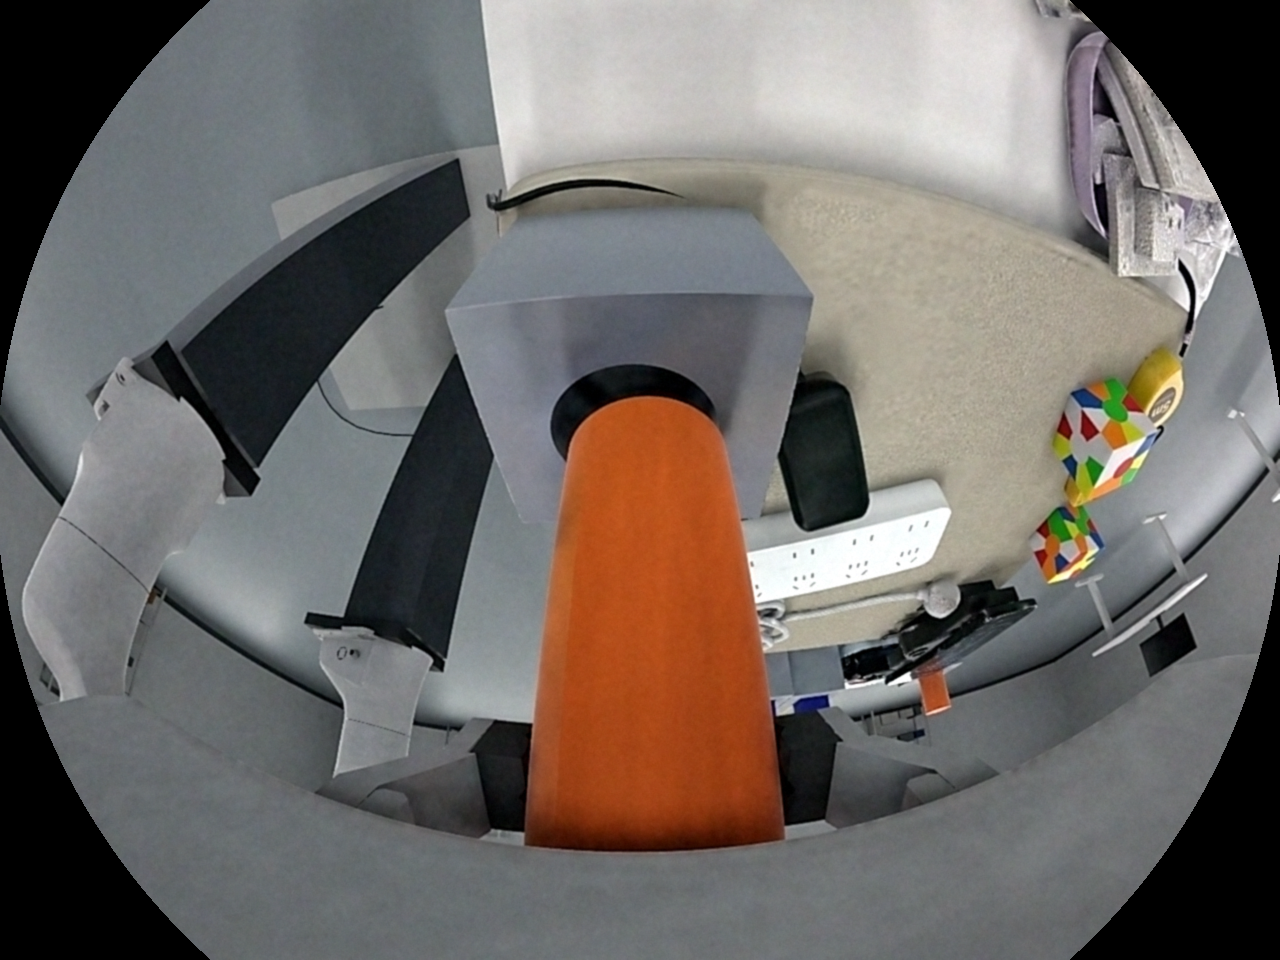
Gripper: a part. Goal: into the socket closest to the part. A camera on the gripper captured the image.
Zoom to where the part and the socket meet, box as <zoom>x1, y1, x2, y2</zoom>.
<zoom>390, 310, 1040, 960</zoom>
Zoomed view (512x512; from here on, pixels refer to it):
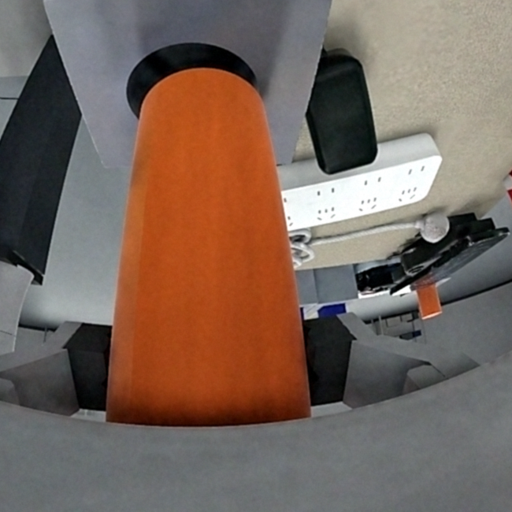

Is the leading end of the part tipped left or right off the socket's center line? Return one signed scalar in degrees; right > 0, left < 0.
0

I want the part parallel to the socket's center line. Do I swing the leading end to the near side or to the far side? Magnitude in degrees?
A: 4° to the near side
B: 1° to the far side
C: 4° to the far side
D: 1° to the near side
A

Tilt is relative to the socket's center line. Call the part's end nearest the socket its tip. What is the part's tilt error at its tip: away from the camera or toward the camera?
The tip is off by 4° away from the camera.

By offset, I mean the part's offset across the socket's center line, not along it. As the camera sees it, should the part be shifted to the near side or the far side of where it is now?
the near side

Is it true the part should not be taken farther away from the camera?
Yes

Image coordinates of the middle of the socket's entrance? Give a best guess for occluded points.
[192, 97]

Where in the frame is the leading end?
[202, 117]

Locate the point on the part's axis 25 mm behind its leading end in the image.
[204, 171]

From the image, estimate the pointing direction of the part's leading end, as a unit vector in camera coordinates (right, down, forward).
[0.00, -0.71, 0.70]

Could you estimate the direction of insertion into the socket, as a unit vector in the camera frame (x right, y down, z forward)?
[-0.01, -0.76, 0.66]

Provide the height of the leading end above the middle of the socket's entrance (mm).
6.7

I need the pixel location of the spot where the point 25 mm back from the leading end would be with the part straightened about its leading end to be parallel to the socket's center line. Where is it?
[204, 174]

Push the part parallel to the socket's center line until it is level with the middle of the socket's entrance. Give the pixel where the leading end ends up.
[202, 105]
